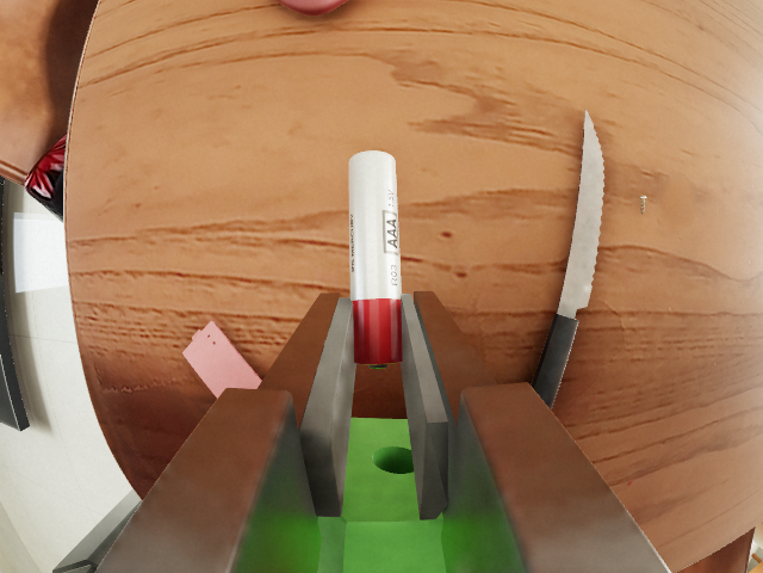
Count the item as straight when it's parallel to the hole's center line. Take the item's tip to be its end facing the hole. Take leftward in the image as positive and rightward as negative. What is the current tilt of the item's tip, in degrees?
-8°
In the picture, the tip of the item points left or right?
right
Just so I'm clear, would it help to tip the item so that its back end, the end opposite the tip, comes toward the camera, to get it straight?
Yes
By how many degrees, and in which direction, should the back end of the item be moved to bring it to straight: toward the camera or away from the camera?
13°, toward the camera
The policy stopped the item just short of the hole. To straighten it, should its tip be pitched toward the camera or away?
Its tip should be pitched away from the camera.
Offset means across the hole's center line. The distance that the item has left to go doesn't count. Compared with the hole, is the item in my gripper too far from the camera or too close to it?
It's too close to the camera.
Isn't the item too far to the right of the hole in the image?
No
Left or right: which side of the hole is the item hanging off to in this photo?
left
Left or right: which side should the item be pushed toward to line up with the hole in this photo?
right
